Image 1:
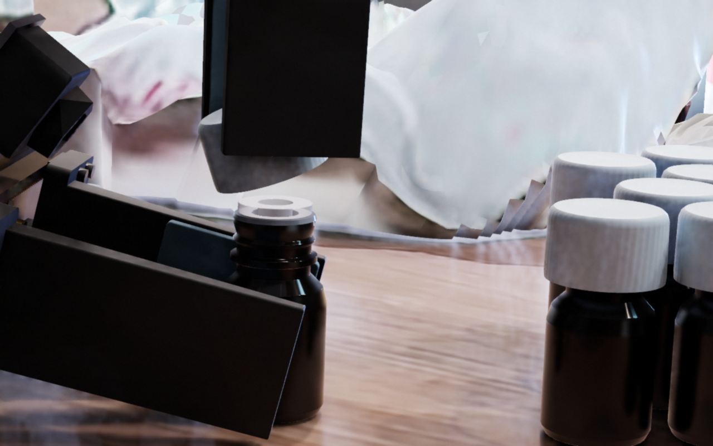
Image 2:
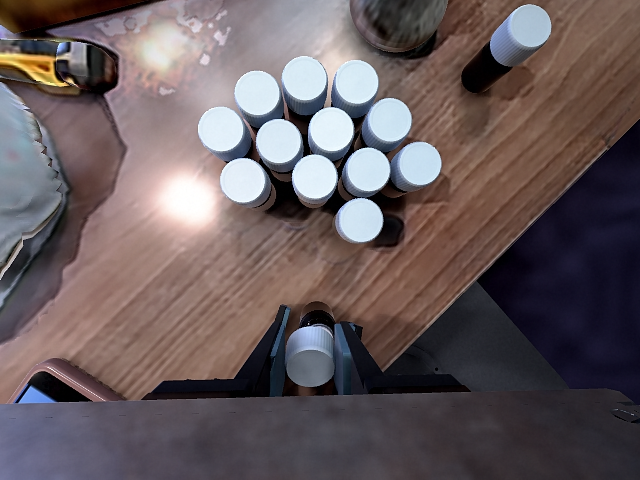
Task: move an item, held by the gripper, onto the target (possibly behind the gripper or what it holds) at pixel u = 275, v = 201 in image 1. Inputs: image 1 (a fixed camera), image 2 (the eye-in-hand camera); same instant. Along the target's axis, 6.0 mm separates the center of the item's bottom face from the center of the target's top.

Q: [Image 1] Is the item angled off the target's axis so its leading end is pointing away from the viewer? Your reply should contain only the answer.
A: yes
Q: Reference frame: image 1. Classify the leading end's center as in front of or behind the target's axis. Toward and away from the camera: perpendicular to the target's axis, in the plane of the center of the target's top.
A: behind
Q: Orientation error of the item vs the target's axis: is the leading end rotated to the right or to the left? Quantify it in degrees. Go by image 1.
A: right, 19 degrees
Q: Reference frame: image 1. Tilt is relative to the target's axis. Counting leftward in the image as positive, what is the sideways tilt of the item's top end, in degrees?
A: 19°
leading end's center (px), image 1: (272, 172)
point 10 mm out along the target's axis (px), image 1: (276, 158)
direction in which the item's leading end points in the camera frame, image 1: [0.29, 0.93, 0.24]
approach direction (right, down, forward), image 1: [-0.04, 0.98, 0.19]
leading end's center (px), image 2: (310, 346)
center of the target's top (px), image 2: (319, 341)
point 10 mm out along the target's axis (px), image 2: (319, 349)
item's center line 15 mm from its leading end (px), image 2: (310, 367)
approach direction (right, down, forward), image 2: [-0.04, -0.01, 1.00]
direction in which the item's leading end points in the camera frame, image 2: [-0.03, -0.34, 0.94]
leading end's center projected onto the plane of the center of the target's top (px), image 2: (310, 342)
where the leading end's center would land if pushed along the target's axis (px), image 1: (272, 197)
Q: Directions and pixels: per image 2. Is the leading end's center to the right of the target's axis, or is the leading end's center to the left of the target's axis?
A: left
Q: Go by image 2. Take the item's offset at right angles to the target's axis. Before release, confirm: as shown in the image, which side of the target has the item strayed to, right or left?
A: Left
